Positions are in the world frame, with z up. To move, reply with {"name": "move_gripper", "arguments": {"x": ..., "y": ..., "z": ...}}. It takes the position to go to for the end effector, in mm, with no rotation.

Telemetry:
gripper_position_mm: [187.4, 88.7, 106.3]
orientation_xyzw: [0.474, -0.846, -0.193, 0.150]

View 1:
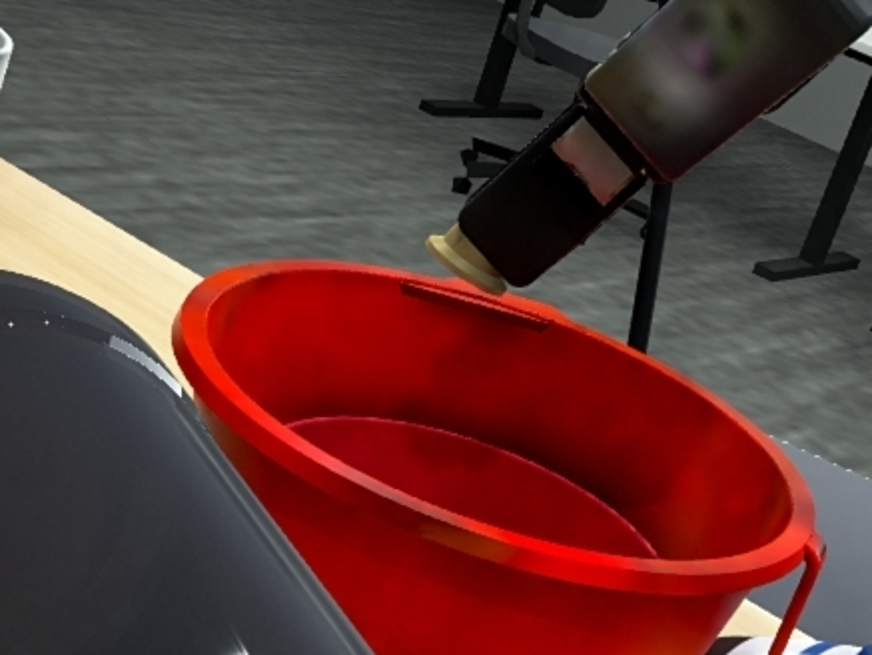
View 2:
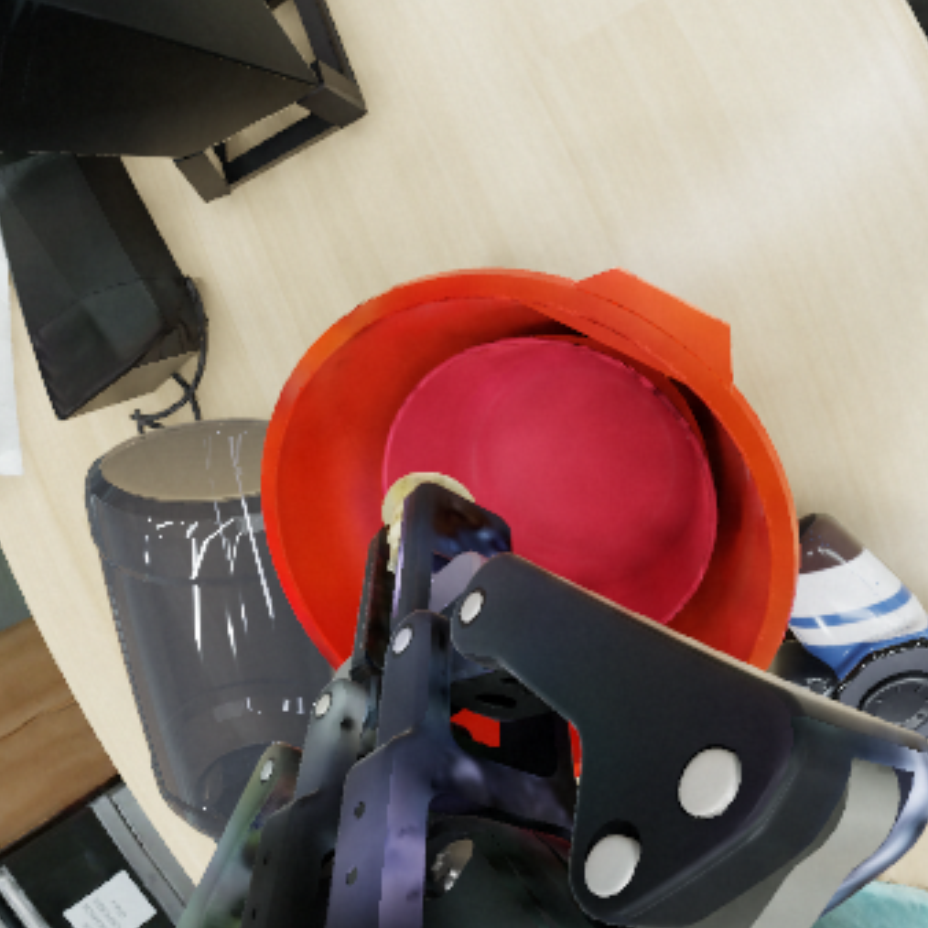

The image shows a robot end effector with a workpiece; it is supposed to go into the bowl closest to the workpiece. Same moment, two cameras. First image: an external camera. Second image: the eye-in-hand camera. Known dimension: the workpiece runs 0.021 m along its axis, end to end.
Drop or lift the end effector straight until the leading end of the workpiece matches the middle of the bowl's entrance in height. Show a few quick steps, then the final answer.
Now at [187.4, 88.7, 106.3]
Move by [0.0, 0.0, -20.5]
x: 187.4 + 0.0 = 187.4
y: 88.7 + 0.0 = 88.7
z: 106.3 - 20.5 = 85.8
Answer: {"name": "move_gripper", "arguments": {"x": 187.4, "y": 88.7, "z": 85.8}}
